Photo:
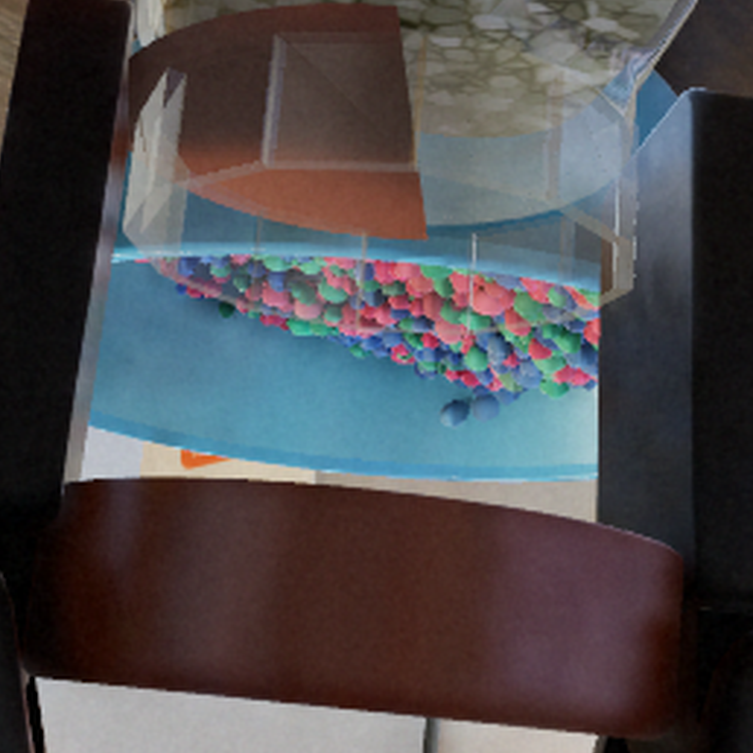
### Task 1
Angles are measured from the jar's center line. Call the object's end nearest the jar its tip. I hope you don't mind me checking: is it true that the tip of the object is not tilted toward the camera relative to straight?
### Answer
No
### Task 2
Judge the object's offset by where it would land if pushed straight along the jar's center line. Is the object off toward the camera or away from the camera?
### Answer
toward the camera
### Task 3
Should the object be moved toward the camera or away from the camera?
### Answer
away from the camera
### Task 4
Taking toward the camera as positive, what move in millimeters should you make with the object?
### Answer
-3.4 mm
